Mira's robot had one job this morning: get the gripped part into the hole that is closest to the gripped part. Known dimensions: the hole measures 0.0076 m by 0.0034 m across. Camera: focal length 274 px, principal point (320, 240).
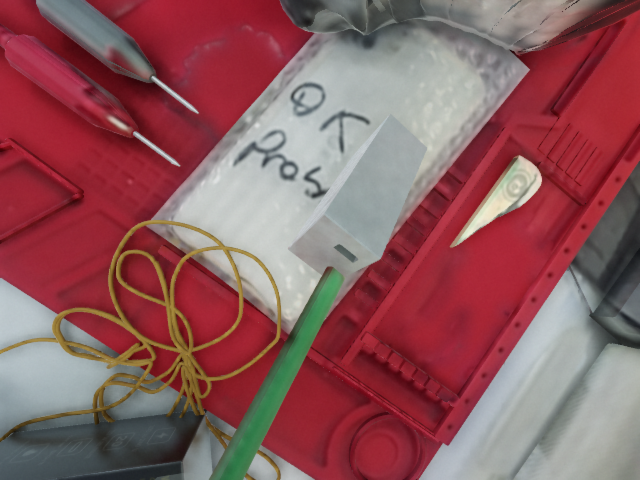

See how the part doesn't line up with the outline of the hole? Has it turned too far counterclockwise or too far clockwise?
clockwise
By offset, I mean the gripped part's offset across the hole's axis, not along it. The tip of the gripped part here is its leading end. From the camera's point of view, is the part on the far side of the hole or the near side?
The far side
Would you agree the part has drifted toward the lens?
No
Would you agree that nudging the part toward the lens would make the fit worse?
No
